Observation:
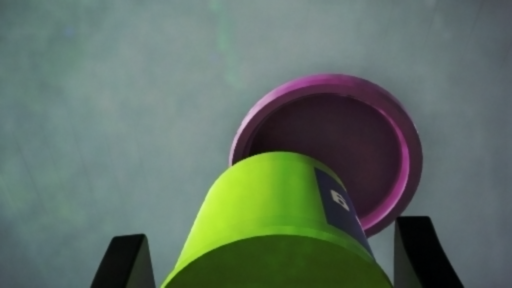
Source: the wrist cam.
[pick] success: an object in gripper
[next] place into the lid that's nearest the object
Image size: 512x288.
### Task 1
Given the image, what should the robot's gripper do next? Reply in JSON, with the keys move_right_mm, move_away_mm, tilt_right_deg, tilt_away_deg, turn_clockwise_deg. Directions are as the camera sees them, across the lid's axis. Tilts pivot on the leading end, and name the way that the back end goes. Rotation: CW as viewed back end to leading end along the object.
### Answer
{"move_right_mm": 10.9, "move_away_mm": -9.6, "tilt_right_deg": -6, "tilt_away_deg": 1, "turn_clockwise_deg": 0}
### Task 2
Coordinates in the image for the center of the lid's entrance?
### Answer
x=323, y=169
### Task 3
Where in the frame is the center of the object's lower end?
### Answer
x=275, y=214
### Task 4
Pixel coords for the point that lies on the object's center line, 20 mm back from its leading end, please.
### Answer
x=277, y=258
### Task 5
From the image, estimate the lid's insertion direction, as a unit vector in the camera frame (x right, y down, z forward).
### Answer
[0.12, -0.37, 0.92]
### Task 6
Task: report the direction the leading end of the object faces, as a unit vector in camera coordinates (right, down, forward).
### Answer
[0.01, -0.37, 0.93]
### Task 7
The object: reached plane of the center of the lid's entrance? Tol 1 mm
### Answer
No
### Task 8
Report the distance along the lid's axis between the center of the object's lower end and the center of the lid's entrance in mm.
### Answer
9.6 mm
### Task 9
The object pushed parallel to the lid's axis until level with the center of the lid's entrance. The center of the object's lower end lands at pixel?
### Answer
x=278, y=197
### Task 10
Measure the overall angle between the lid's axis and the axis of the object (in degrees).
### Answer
6°
